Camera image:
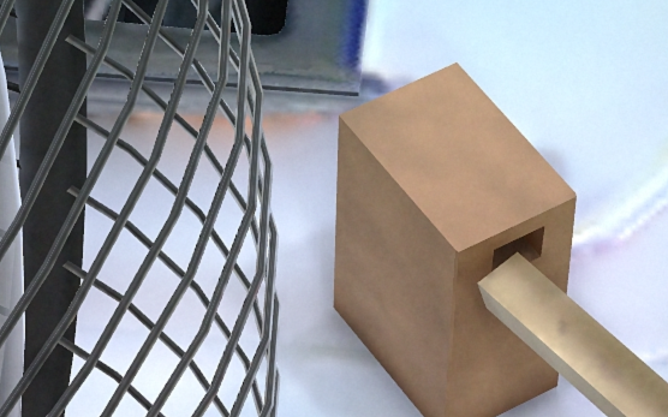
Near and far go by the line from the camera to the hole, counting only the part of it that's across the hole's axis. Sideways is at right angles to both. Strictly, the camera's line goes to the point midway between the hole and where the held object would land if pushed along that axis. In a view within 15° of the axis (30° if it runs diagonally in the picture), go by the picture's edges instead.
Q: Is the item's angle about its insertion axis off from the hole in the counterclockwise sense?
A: Yes.

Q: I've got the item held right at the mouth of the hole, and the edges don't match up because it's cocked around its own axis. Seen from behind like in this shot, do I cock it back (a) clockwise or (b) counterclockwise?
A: a

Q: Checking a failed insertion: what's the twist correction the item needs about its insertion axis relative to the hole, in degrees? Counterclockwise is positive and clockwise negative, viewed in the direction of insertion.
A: -15°

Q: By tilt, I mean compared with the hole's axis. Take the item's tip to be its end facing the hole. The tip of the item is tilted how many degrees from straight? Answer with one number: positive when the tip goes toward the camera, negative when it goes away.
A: -10°

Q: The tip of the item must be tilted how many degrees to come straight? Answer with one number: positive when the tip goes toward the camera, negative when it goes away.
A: +10°

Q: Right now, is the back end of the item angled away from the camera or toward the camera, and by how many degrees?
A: Toward the camera, 10 degrees

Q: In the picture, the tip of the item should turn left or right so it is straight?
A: right

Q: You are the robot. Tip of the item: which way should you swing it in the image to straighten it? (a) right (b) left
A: a

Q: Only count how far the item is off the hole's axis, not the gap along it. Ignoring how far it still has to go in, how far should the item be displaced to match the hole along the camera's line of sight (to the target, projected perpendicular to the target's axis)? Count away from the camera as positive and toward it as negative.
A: +2.5 mm

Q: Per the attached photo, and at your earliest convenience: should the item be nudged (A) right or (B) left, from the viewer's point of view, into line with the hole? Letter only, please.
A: A

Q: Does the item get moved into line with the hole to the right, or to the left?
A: right

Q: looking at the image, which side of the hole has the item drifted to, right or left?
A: left
